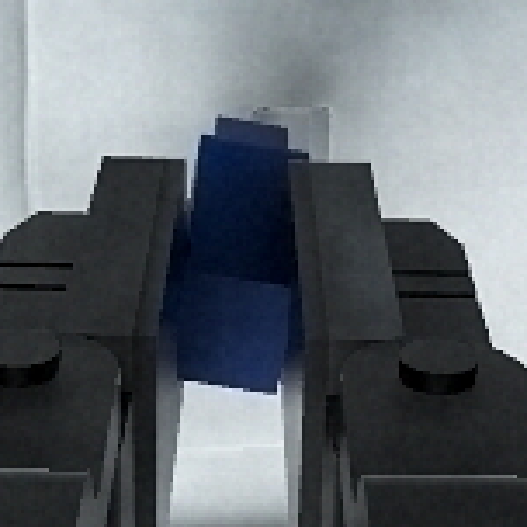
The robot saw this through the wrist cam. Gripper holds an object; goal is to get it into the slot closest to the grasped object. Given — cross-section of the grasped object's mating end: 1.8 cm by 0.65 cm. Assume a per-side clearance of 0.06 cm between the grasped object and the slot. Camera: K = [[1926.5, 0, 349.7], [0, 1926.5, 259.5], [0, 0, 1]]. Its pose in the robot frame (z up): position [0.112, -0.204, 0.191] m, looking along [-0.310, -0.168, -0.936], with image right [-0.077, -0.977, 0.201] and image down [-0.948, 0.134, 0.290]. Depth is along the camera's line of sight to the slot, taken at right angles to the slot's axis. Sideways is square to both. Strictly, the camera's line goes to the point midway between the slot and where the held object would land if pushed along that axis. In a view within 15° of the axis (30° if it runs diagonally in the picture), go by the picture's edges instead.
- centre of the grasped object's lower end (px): [235, 213]
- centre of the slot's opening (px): [290, 208]
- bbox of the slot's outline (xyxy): [250, 108, 331, 305]
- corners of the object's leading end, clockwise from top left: [217, 115], [288, 127], [253, 308], [184, 297]
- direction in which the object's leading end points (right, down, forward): [-0.04, -0.39, 0.92]
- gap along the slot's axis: 9 mm
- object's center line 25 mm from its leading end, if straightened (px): [281, 298]
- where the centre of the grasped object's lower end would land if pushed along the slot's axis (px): [222, 189]
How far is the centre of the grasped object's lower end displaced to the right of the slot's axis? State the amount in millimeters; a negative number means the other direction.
-5
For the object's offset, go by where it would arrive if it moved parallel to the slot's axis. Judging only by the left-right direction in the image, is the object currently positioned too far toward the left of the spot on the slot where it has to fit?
Yes
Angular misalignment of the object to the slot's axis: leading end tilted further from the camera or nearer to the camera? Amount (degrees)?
0°
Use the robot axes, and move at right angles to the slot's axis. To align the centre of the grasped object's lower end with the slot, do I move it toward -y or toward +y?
-y
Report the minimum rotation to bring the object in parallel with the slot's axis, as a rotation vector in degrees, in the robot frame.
[9, 5, 0]
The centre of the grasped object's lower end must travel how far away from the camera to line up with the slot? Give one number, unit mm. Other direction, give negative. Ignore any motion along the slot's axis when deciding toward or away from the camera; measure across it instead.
+5
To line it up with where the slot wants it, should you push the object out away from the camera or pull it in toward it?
Push out
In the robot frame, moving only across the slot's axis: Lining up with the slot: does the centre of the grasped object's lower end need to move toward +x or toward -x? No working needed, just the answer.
-x
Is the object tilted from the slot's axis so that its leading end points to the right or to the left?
right
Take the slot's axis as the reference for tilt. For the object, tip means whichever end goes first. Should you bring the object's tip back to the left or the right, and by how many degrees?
The left, 11°
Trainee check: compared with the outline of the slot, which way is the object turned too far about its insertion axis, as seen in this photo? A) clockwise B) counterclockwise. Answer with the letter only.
A
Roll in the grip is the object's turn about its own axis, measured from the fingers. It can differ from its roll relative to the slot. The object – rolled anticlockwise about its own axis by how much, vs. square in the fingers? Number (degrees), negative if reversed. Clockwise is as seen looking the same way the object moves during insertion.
-9
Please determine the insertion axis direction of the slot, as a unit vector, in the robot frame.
[0.00, 0.00, -1.00]
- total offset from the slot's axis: 7 mm
